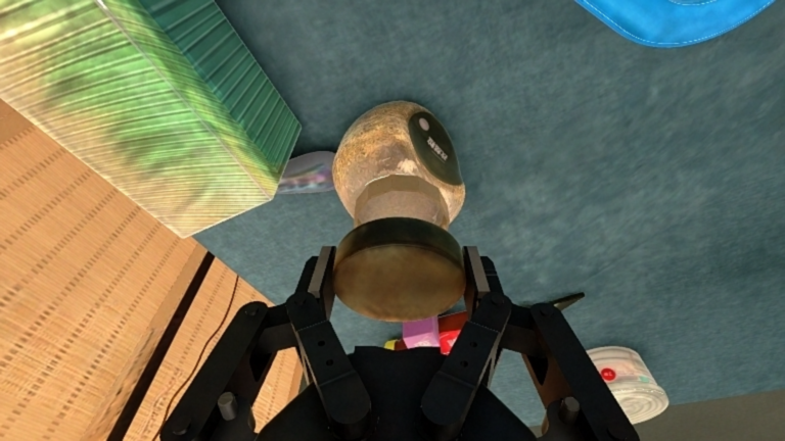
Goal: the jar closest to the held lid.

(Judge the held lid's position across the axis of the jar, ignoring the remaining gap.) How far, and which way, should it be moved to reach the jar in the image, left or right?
1.2 mm right
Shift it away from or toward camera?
Away
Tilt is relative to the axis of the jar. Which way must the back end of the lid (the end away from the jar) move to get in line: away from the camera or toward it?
Toward it
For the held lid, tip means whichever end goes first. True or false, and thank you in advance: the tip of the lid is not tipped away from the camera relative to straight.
True
